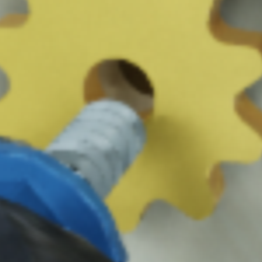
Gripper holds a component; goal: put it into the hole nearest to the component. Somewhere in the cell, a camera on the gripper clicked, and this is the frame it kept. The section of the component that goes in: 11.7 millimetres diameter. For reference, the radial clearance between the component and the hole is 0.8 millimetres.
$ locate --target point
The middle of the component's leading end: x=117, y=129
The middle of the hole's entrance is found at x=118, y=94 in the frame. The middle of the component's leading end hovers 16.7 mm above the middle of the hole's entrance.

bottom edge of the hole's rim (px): x=118, y=129
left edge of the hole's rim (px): x=82, y=90
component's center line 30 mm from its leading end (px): x=49, y=211
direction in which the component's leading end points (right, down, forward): [0.31, -0.31, 0.90]
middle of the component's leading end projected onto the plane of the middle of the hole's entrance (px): x=146, y=94
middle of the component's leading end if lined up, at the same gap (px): x=86, y=129
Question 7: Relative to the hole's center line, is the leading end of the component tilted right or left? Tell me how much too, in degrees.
0 degrees
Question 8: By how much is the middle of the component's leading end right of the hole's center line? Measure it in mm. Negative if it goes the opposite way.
5
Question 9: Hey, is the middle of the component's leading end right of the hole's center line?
yes
